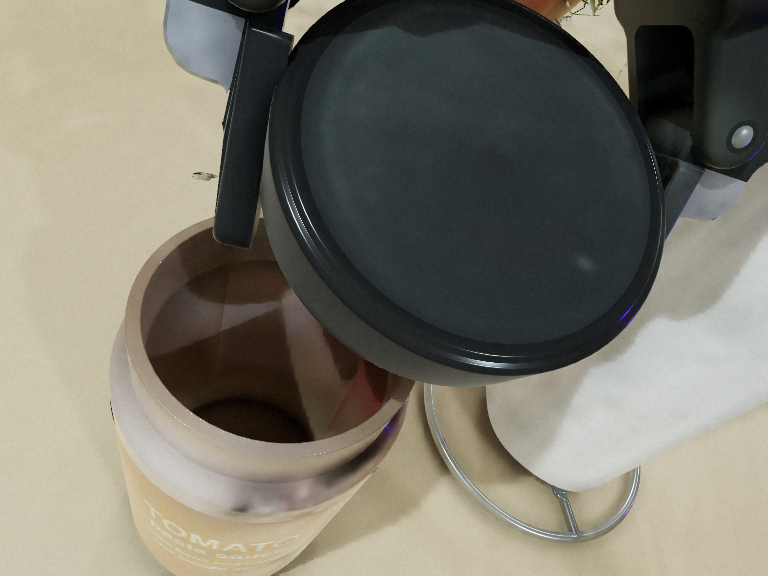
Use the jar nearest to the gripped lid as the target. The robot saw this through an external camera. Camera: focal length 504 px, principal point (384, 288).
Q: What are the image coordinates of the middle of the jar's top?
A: (287, 313)
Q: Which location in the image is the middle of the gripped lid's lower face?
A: (449, 200)
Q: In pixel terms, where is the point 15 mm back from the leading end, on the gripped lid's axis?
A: (484, 162)
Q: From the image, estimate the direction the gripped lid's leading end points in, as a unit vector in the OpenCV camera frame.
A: [-0.28, 0.27, 0.92]
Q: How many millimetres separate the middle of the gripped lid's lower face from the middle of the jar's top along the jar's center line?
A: 35.0 mm
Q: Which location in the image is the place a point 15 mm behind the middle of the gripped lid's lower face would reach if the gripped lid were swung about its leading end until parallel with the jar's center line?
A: (484, 139)
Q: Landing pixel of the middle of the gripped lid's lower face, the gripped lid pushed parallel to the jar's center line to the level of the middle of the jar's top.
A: (392, 301)
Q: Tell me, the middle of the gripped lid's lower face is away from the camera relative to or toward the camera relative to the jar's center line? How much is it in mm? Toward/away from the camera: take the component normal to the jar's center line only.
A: Away, 16.3 mm
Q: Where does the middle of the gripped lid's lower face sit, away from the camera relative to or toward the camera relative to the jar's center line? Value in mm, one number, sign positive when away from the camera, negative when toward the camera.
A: +16.3
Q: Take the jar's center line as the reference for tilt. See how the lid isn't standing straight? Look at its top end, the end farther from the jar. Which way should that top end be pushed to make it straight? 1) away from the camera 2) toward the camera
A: 1
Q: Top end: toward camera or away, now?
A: toward
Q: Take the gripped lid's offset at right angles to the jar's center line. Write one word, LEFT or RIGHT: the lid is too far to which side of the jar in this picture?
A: RIGHT
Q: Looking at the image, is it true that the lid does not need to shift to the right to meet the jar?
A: Yes
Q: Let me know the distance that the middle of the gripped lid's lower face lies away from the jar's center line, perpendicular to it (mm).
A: 27.3 mm
